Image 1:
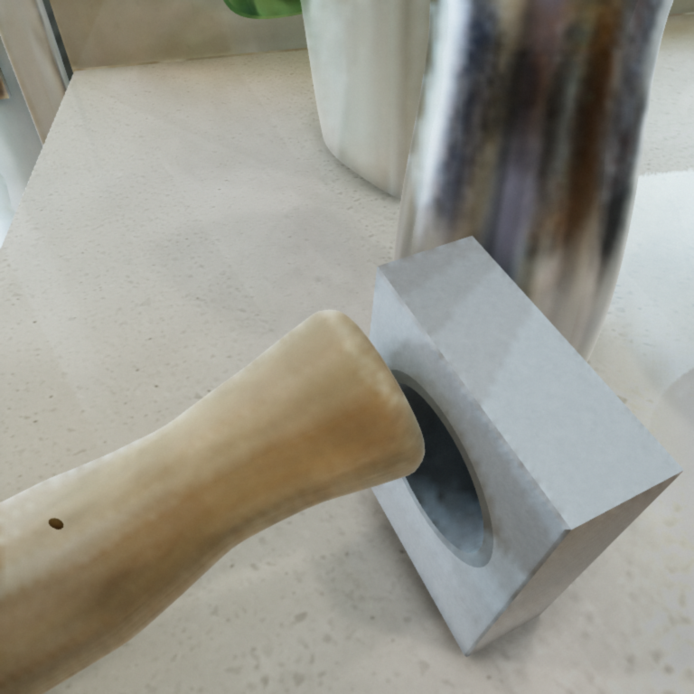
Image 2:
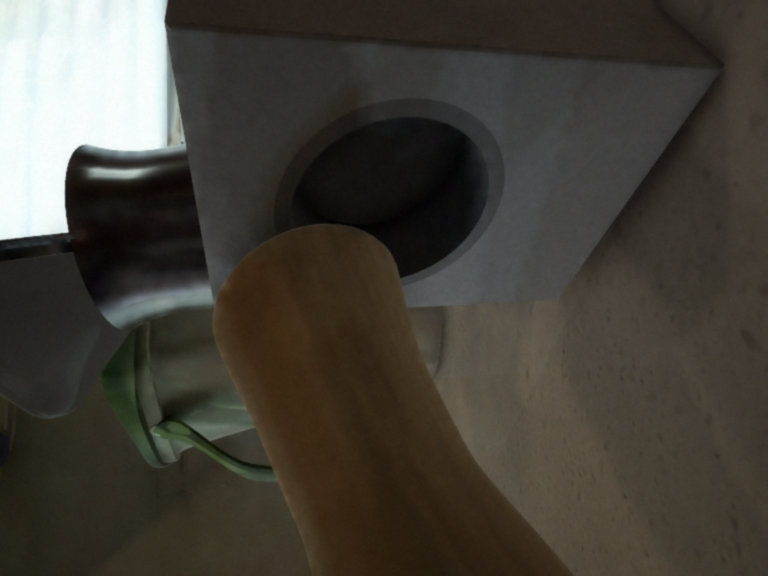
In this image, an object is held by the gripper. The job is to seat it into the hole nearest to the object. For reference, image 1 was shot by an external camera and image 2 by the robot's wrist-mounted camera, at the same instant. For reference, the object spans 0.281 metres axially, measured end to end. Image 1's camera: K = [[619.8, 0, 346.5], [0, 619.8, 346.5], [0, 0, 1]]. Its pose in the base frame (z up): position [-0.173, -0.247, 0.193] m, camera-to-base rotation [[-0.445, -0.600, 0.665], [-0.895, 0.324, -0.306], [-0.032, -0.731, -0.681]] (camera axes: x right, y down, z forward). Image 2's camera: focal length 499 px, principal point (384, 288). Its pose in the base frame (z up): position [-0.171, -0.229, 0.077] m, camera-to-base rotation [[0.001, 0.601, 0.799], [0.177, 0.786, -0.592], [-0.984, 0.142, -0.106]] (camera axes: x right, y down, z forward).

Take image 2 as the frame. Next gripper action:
Swing the object's rear end 14° left, pivoting on its leading end. Move the object 21.8 mm right and 13.7 mm to the near side. Then guide it straight in.
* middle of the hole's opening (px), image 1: (429, 466)
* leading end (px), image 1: (381, 379)
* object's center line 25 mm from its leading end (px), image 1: (293, 432)
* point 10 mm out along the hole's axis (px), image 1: (395, 481)
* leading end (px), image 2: (302, 291)
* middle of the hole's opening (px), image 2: (390, 213)
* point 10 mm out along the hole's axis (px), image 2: (399, 248)
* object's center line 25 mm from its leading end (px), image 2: (342, 383)
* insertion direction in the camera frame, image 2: [-0.18, -0.79, 0.59]
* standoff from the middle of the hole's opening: 5.9 mm
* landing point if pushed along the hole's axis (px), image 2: (300, 271)
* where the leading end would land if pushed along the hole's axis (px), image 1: (402, 371)
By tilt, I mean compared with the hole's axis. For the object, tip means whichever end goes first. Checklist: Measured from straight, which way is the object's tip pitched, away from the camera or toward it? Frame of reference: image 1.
The tip is pitched 11° toward the camera.
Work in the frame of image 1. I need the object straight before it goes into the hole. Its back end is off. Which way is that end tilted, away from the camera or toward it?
Away from the camera.
